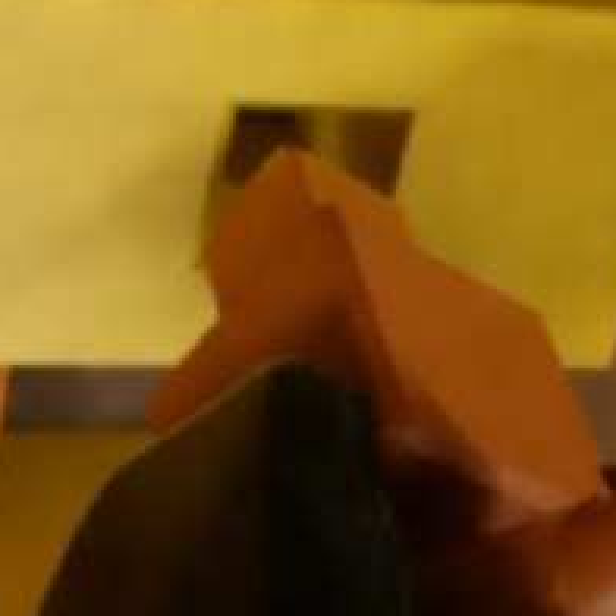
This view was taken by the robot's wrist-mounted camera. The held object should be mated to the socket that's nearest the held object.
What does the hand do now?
Tilt the held object's rear end 5° right and 3° closer to the camera, pivoting on its leading end. Twist it 26° counterclockwise, as seen from its rear end. Move the held object 1 mm right and 2 mm farther from the camera. Then push it straight in.
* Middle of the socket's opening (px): [302, 189]
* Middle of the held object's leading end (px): [291, 197]
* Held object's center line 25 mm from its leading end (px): [397, 520]
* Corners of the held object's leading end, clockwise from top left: [281, 127], [378, 179], [300, 265], [203, 216]
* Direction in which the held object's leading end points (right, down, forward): [-0.26, -0.60, 0.76]
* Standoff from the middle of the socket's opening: 2 mm
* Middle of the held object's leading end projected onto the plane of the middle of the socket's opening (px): [280, 174]
